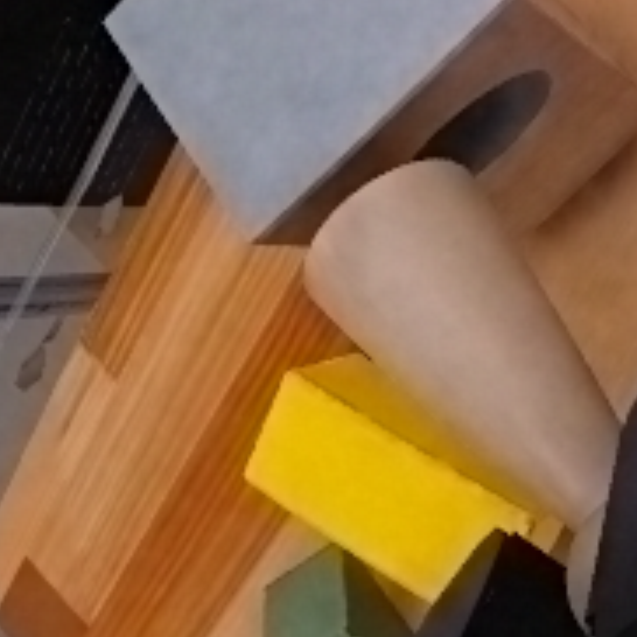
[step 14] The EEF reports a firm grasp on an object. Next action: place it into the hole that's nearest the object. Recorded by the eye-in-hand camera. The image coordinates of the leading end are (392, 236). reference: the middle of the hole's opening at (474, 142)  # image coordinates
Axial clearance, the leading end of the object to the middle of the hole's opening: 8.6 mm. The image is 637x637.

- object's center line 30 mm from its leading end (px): (545, 425)
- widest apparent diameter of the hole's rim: 202 px
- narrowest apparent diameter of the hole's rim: 60 px
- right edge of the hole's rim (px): (551, 78)
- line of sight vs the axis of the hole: 73°
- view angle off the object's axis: 58°
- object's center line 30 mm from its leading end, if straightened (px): (553, 436)
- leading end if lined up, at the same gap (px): (513, 187)
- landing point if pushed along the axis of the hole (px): (350, 182)
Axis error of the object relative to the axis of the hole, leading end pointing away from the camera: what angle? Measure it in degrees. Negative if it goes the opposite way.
16
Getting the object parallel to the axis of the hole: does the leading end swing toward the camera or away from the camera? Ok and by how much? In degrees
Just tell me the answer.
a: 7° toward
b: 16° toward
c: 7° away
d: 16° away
b
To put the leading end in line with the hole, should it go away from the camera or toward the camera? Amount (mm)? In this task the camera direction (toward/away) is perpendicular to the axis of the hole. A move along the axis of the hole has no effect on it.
away, 18.7 mm
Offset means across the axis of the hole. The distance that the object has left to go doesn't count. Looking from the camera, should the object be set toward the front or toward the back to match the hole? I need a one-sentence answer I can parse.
It should be set toward the back.
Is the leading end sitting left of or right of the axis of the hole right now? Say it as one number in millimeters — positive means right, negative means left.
-15.6
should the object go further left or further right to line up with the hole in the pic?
further right
